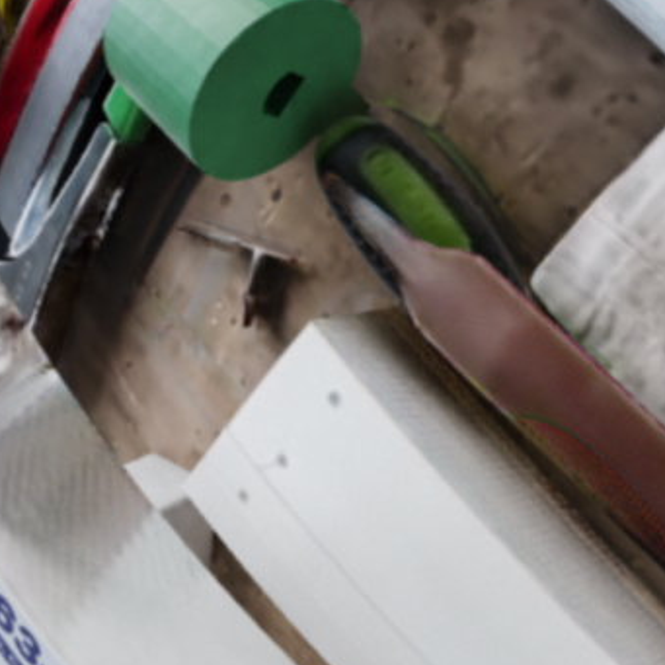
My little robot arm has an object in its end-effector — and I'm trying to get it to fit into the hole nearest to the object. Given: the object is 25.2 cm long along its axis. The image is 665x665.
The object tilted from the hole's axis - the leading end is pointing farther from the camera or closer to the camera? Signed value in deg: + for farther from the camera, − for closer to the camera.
+8
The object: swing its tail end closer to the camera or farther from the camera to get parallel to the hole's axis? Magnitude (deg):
8° farther
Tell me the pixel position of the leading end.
[325, 175]
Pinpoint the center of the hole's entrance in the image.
[281, 94]
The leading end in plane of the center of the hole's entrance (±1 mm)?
no
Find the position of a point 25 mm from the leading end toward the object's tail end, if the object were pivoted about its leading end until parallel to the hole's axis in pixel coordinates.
[391, 234]
